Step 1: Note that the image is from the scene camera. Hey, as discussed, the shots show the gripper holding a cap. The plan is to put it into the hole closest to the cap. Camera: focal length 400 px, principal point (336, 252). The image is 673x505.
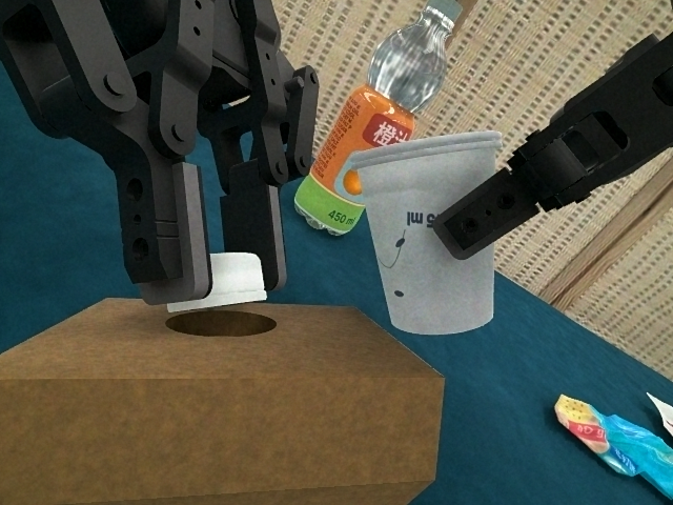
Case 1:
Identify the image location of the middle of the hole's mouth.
(223, 322)
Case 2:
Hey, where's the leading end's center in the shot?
(219, 307)
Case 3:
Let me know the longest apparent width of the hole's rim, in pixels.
112
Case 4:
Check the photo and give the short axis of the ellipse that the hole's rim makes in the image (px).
26
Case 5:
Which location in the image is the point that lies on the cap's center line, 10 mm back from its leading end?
(215, 277)
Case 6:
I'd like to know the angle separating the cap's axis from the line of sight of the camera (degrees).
90
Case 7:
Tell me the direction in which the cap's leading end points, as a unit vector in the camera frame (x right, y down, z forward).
[0.14, 0.99, -0.09]
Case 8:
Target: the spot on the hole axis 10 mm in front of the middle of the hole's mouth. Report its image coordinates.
(224, 292)
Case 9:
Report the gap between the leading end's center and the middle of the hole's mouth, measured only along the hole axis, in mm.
5
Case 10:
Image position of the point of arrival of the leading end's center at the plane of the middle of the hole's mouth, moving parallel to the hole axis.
(218, 323)
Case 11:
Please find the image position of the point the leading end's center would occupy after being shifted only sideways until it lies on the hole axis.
(224, 306)
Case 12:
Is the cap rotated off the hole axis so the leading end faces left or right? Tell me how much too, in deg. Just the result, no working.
10° right
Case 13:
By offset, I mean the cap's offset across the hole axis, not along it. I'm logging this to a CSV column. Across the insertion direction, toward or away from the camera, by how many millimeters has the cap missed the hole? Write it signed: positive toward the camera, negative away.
2
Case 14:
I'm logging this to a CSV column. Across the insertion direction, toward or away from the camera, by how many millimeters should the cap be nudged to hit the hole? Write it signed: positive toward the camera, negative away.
-2
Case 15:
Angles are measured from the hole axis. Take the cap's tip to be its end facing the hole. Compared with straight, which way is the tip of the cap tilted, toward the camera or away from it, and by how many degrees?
Toward the camera, 11°
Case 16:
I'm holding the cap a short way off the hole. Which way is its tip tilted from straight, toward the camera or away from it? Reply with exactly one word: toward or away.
toward
